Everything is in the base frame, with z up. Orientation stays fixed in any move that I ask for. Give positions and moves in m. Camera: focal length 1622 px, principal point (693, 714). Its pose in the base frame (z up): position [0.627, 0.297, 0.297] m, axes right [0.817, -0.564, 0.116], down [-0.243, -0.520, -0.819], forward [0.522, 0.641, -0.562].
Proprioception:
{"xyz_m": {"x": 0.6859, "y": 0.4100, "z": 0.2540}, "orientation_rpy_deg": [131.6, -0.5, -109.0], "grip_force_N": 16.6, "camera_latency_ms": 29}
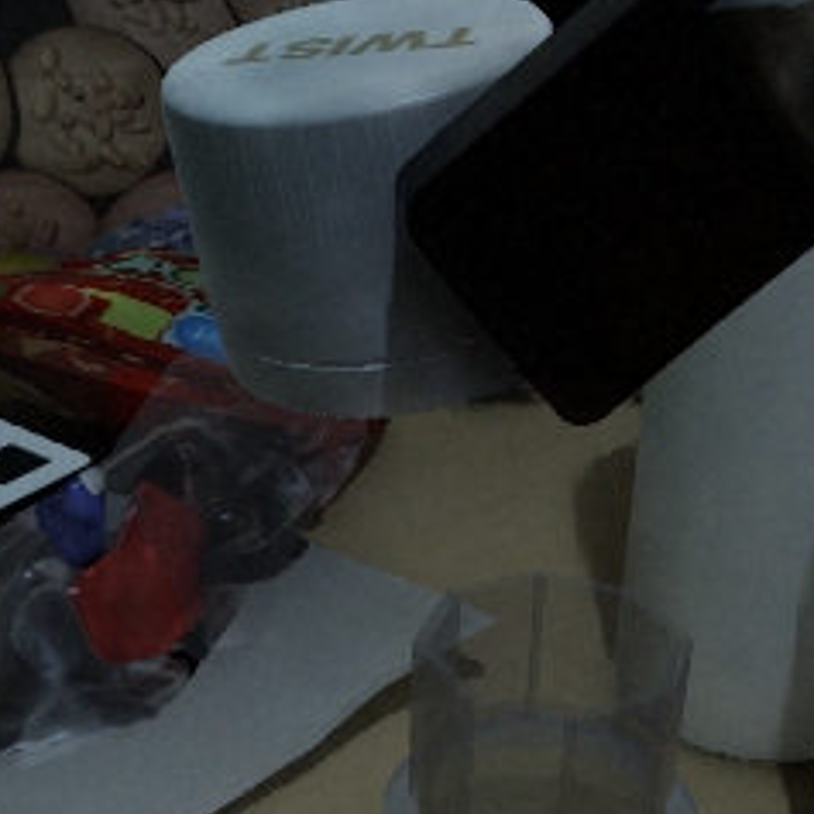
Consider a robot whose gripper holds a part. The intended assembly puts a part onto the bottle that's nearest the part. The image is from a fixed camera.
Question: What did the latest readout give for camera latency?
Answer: 29 ms
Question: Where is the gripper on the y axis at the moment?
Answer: 0.4100
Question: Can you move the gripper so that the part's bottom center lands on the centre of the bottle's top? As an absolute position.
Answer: {"x": 0.6988, "y": 0.4064, "z": 0.2217}
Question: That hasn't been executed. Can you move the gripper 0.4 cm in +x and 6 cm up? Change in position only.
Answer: {"x": 0.0040, "y": 0.0000, "z": 0.0600}
